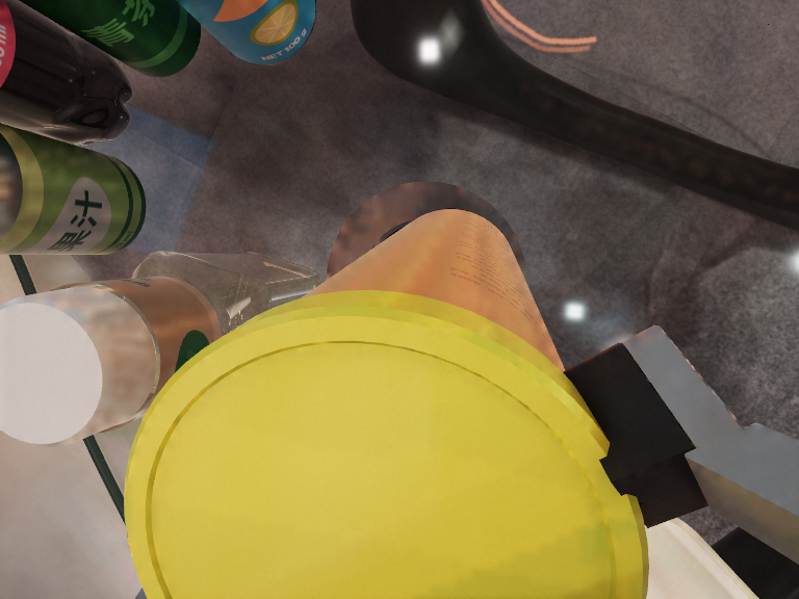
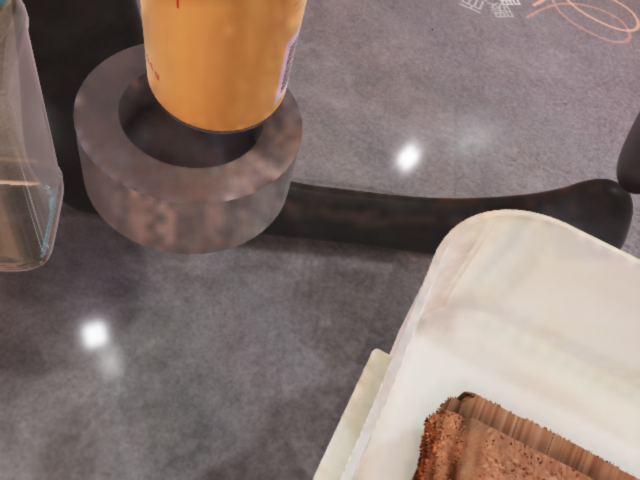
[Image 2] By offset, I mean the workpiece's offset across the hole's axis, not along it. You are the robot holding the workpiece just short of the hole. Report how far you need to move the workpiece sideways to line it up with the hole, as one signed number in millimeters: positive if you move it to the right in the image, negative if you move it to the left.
-11.3 mm
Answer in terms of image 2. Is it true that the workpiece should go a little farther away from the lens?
No
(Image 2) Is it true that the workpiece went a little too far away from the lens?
Yes
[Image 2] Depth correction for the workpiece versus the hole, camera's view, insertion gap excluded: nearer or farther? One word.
nearer
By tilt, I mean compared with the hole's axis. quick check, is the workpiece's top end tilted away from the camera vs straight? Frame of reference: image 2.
no
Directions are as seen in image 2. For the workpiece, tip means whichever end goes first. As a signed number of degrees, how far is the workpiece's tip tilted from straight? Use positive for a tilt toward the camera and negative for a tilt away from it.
-9.7°
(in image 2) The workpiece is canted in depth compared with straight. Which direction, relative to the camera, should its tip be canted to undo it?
Toward the camera
